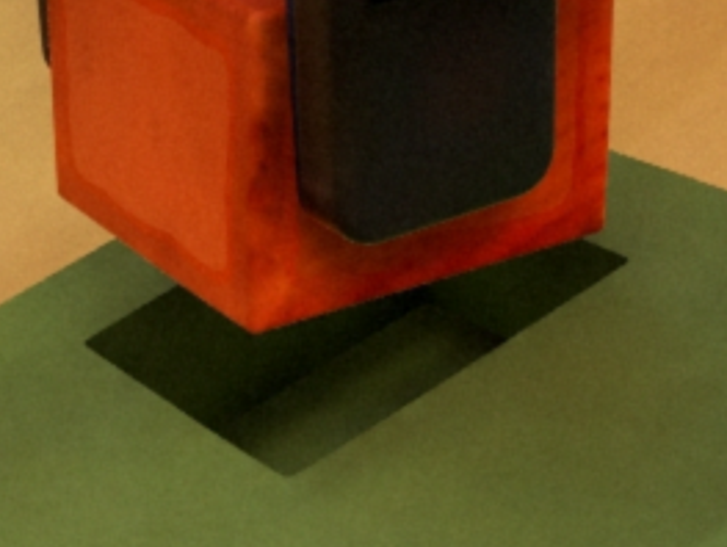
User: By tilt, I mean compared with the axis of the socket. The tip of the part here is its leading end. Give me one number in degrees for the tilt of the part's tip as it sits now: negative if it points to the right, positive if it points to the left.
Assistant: +15°

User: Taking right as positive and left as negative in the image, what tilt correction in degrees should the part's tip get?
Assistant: 15°

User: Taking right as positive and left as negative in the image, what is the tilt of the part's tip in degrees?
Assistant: -15°

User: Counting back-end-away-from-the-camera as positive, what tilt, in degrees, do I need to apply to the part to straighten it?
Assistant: -3 degrees

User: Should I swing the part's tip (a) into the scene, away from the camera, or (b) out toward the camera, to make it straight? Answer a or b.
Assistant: a
